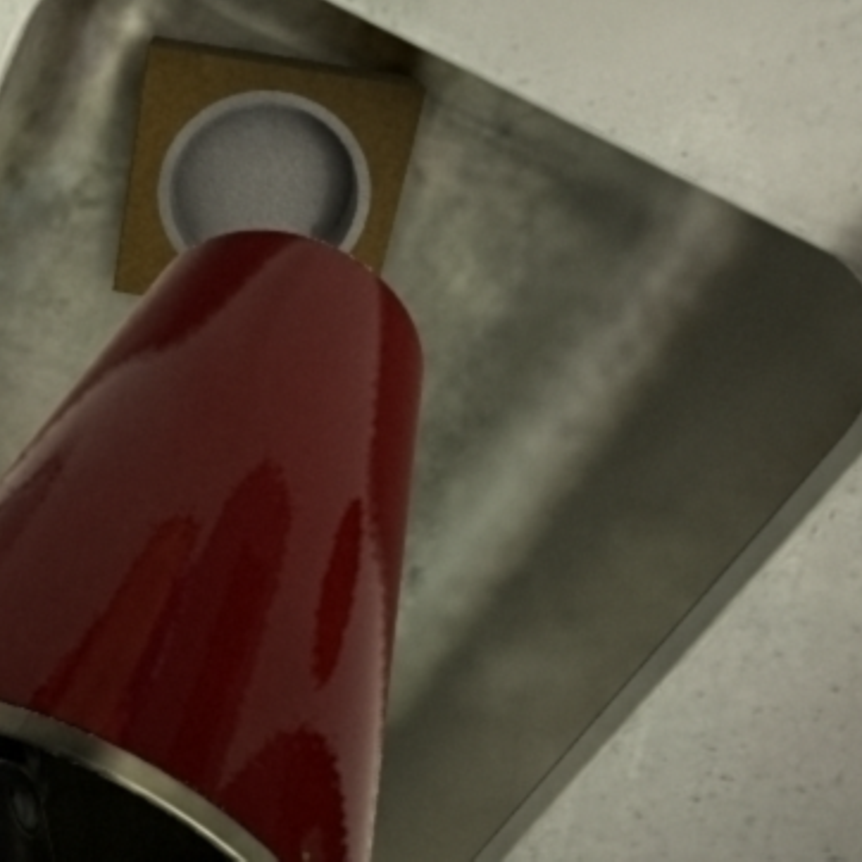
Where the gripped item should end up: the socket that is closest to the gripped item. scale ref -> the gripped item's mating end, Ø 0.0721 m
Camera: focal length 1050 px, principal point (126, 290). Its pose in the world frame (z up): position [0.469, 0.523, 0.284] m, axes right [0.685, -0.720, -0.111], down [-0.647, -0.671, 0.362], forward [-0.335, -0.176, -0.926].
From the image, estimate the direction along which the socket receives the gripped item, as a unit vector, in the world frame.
[0.00, 0.00, -1.00]

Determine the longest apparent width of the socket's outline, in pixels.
189 px

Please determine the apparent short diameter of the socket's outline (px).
179 px

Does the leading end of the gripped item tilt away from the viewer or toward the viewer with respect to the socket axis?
Toward

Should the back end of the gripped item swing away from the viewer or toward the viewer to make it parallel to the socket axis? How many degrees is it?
Toward, 10.9 degrees

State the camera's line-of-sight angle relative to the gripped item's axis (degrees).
38.0 degrees

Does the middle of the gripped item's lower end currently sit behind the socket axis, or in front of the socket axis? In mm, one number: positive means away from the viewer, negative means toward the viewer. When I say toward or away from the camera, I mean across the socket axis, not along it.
-9.6

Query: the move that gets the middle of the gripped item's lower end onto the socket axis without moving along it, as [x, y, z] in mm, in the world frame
[-8.4, -5.4, 0.0]

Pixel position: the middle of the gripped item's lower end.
(279, 350)

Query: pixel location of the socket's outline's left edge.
(169, 201)

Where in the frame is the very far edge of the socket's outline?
(267, 283)

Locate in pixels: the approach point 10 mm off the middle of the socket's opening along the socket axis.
(263, 203)

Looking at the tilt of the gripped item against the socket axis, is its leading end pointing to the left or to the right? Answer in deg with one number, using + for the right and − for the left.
15.4

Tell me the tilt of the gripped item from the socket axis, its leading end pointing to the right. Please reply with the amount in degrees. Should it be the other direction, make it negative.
15.4

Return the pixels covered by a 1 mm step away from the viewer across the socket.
2.4

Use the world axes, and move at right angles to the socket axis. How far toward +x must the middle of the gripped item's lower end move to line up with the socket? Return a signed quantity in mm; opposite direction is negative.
-8.4

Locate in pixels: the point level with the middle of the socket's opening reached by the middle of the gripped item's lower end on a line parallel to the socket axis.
(268, 172)

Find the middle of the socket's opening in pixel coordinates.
(262, 196)

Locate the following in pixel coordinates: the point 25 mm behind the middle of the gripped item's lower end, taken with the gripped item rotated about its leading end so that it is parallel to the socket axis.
(282, 396)

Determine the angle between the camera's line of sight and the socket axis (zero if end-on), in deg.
16.1 degrees

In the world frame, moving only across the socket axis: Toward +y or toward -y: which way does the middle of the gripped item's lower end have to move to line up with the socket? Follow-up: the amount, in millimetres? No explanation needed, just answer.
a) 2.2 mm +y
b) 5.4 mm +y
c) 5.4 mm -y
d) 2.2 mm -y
c

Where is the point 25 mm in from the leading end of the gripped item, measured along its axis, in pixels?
(253, 412)
